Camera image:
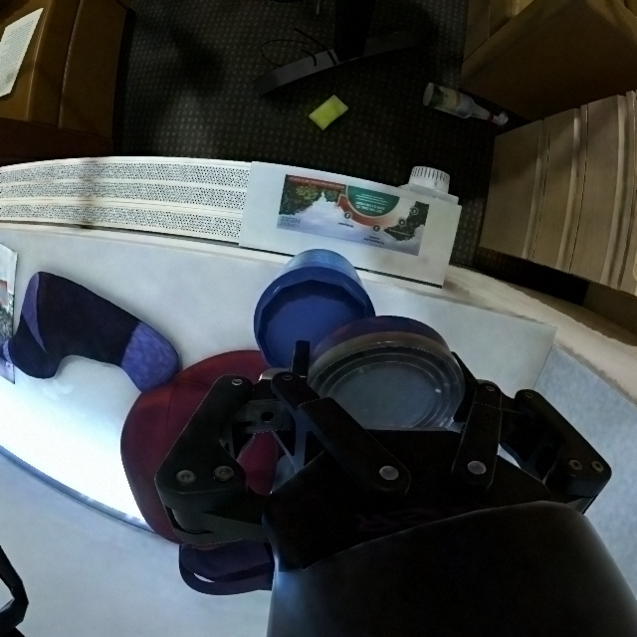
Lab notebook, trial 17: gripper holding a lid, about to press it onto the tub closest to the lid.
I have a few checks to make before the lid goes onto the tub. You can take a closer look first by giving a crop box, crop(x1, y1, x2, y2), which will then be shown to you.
crop(210, 220, 530, 540)
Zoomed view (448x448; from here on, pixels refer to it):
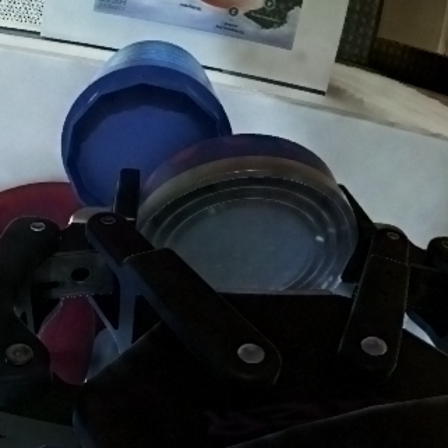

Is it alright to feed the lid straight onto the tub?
No. Swing the lid's rear end 3.3° right and 12.8° toward the camera, pivoting on its leading end. Shift the lid 31.4 mm left and 15.9 mm toward the camera. Then push it straight on.

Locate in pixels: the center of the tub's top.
(145, 162)

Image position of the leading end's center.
(238, 223)

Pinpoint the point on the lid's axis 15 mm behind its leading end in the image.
(243, 254)

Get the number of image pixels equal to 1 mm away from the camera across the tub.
2.4

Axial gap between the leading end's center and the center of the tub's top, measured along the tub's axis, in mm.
28.4 mm

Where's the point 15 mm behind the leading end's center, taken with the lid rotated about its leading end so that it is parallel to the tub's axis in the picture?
(245, 246)

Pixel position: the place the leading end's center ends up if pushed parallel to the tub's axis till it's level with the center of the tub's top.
(227, 188)

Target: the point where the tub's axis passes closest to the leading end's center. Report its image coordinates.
(141, 194)
